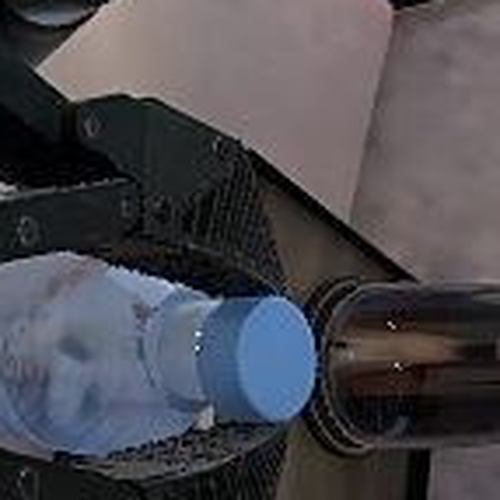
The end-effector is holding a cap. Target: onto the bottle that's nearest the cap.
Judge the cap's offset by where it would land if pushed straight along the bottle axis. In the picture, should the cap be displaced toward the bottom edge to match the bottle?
No
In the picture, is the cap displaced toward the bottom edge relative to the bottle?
Yes
